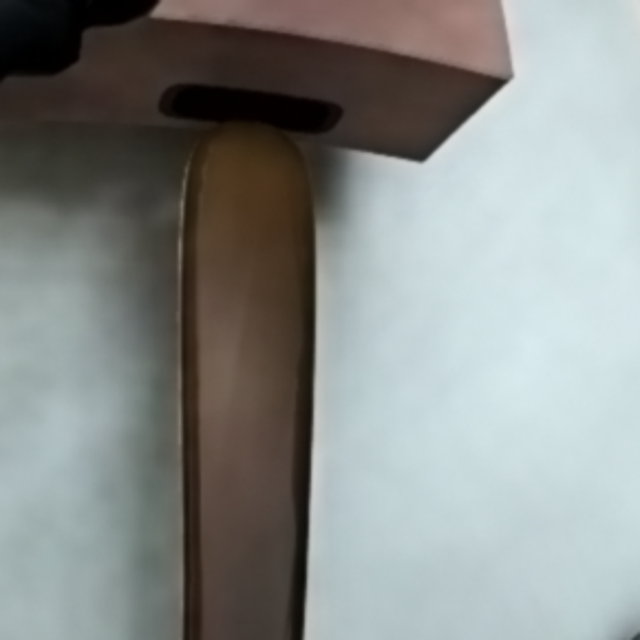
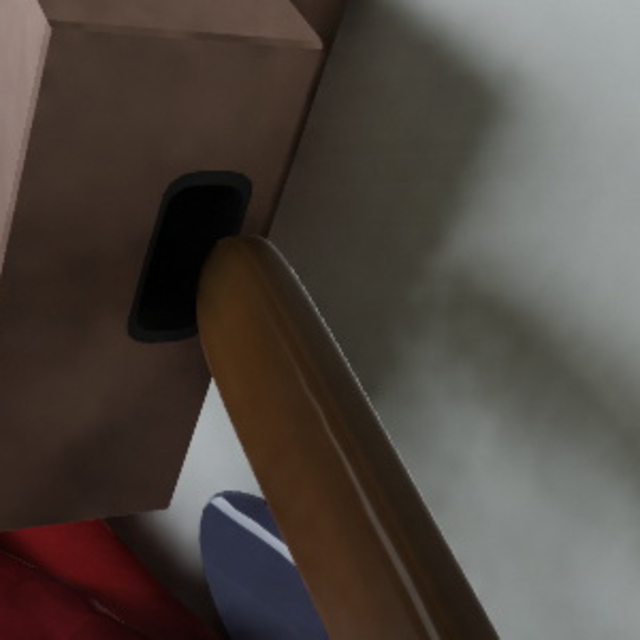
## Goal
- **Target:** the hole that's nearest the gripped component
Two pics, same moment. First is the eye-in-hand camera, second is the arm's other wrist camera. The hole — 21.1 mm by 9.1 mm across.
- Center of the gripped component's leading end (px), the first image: (250, 125)
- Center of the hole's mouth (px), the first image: (251, 108)
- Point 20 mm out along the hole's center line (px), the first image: (258, 226)
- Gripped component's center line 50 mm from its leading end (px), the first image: (239, 436)
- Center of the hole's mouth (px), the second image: (188, 260)
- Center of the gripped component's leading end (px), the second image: (220, 259)
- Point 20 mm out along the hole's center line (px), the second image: (251, 382)
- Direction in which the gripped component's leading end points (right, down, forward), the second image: [-0.40, -0.63, 0.67]
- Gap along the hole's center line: 1.0 mm
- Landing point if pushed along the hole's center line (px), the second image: (217, 254)
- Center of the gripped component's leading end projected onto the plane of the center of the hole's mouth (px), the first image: (250, 120)
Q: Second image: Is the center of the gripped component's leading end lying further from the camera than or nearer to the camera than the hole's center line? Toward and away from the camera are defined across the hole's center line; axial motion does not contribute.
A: Further
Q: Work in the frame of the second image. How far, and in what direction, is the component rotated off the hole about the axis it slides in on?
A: 2 degrees counterclockwise
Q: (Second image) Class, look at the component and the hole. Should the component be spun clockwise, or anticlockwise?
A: clockwise
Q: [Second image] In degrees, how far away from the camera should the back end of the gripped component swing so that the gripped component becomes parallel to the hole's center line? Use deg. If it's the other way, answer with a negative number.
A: -3
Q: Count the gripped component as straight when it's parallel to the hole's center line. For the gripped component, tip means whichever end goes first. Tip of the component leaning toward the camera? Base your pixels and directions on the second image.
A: Yes
